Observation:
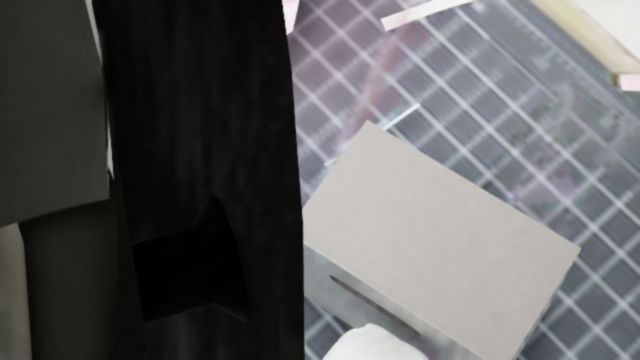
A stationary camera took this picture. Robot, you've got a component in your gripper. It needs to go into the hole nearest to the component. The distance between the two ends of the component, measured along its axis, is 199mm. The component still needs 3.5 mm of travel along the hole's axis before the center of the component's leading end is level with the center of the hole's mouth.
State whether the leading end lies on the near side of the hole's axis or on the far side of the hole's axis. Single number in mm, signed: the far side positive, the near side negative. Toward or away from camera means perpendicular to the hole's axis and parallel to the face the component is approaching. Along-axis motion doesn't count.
-1.2
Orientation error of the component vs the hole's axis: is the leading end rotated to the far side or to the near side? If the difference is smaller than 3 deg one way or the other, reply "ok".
far side
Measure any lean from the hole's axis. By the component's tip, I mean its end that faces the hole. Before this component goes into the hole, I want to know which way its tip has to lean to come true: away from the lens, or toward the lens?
Toward the lens
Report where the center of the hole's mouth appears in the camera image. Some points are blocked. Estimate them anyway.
(374, 305)
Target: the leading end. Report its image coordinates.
(400, 339)
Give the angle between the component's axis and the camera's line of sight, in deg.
63
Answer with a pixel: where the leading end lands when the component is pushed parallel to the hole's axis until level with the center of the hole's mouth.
(408, 327)
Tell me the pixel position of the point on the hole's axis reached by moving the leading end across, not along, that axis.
(366, 317)
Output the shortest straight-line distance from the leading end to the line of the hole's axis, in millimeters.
9.4
